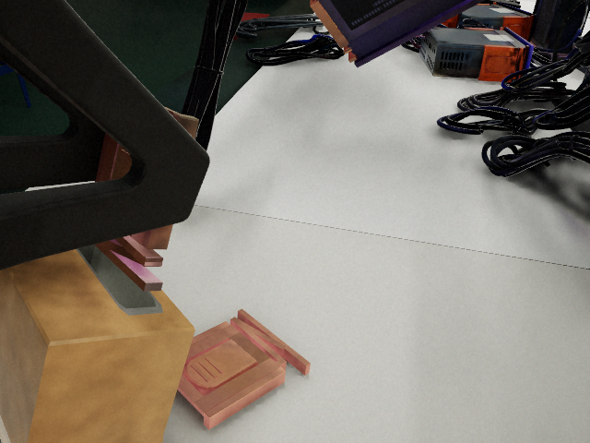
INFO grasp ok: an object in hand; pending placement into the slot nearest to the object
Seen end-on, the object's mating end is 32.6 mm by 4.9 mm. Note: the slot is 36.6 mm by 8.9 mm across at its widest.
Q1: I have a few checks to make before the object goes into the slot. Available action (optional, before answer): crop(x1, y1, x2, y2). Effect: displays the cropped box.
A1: crop(10, 223, 230, 443)
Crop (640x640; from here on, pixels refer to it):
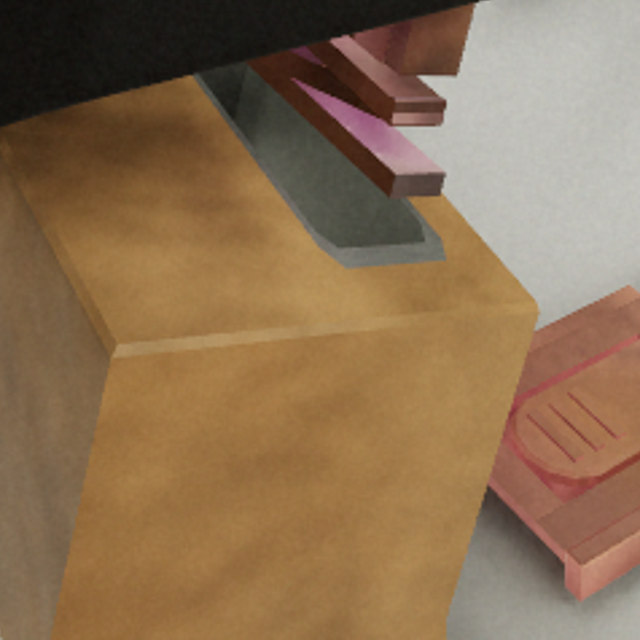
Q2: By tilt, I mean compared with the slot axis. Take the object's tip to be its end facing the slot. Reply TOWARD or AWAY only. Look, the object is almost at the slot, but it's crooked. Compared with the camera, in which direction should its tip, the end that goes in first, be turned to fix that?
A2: AWAY
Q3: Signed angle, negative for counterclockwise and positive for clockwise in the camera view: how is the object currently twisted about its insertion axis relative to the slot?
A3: -2°
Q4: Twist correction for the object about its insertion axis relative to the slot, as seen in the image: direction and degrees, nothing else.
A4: clockwise 2°
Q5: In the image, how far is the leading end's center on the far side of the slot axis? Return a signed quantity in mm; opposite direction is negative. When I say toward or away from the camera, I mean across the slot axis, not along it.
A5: -11.1
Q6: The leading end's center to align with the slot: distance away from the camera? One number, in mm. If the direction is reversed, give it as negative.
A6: 11.1
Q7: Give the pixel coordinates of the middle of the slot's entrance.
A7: (292, 130)
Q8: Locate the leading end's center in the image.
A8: (314, 104)
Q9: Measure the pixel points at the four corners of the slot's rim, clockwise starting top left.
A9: (167, 33), (263, 34), (435, 241), (329, 249)
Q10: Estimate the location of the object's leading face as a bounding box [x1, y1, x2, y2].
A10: [205, 26, 440, 198]
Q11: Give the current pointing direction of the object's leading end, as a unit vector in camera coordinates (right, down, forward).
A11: [-0.28, 0.93, 0.22]
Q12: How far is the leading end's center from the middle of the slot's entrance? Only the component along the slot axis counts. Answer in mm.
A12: 8.0 mm
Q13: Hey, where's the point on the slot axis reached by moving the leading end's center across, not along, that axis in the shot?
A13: (313, 45)
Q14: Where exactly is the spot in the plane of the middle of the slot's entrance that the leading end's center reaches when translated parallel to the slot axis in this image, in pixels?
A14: (291, 195)
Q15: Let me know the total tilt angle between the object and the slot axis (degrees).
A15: 5
